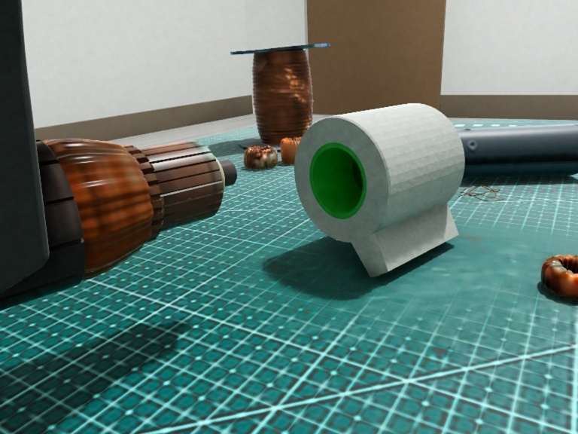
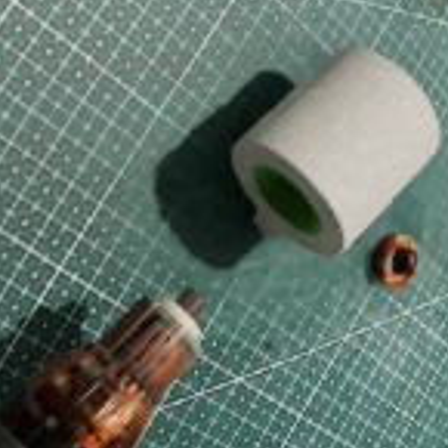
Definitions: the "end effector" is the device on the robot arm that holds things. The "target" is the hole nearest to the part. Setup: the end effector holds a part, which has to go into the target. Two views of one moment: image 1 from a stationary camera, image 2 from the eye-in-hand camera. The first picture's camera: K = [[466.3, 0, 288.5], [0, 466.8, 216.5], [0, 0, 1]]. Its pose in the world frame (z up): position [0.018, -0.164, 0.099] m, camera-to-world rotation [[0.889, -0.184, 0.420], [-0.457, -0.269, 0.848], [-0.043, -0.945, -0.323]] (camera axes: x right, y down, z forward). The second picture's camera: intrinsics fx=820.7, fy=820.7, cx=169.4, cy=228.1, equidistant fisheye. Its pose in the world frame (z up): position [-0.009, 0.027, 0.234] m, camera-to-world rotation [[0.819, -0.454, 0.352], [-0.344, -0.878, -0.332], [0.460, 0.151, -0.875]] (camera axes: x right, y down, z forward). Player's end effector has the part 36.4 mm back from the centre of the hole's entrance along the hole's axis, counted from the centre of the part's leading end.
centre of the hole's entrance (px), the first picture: (336, 181)
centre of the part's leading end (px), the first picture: (230, 172)
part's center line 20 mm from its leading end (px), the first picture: (160, 188)
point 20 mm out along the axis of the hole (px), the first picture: (288, 195)
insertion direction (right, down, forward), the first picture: [0.74, -0.25, 0.62]
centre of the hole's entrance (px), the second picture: (286, 200)
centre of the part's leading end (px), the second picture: (198, 296)
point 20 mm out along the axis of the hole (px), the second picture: (233, 252)
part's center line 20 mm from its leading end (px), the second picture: (139, 357)
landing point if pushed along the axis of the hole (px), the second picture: (301, 194)
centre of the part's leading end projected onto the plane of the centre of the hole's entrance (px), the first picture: (328, 149)

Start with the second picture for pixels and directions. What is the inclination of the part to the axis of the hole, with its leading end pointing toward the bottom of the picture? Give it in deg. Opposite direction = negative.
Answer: -1.6

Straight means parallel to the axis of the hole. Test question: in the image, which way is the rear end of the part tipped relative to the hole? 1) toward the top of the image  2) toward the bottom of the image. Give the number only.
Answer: 2

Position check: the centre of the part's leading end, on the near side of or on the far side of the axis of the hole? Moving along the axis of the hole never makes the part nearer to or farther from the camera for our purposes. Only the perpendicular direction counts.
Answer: near side
